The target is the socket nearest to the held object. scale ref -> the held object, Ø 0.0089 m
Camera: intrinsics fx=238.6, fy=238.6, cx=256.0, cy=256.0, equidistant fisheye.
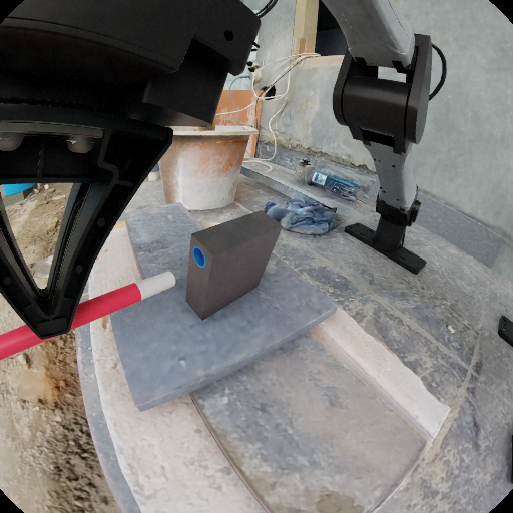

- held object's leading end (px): [172, 278]
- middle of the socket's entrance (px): [199, 257]
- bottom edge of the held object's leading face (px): [175, 285]
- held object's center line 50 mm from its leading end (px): [79, 315]
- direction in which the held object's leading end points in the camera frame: [0.61, -0.26, 0.75]
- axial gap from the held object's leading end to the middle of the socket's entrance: 17.0 mm
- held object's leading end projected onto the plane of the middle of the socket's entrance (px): [199, 265]
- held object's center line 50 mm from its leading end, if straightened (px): [81, 320]

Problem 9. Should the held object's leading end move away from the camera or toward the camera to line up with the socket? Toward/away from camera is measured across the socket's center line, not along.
toward

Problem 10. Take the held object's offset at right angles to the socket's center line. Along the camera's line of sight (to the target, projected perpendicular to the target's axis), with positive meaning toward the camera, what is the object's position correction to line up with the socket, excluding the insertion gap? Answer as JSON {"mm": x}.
{"mm": 4.0}

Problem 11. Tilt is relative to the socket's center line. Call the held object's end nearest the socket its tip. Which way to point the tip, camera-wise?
Toward the camera.
